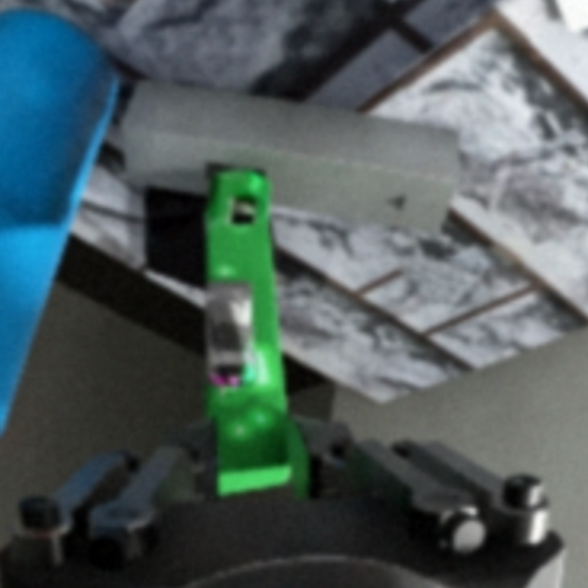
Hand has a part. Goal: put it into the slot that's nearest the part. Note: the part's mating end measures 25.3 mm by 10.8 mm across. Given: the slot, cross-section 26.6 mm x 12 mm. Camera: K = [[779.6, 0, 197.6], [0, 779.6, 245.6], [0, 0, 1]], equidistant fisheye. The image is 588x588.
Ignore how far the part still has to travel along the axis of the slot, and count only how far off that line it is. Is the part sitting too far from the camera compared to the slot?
No
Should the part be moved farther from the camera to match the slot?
Yes
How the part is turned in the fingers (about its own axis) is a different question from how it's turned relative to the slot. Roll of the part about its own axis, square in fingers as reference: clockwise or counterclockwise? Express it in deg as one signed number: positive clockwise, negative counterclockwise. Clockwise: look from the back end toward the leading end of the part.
1
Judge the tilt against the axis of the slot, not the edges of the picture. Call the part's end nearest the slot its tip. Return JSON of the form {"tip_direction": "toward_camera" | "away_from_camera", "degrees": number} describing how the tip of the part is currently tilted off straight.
{"tip_direction": "away_from_camera", "degrees": 16}
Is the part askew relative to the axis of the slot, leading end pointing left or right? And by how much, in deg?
8° left
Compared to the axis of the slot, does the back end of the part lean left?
no
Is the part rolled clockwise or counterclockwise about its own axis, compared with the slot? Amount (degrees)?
2° counterclockwise
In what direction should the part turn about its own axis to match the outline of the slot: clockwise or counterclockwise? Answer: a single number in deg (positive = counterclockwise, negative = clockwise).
-2
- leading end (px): (238, 179)
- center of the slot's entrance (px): (234, 174)
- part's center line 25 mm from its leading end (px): (238, 215)
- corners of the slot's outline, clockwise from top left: (203, 160), (265, 170), (263, 188), (204, 178)
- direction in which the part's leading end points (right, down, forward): [0.03, -0.64, 0.77]
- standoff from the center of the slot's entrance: 4 mm
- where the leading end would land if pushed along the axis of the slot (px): (240, 171)
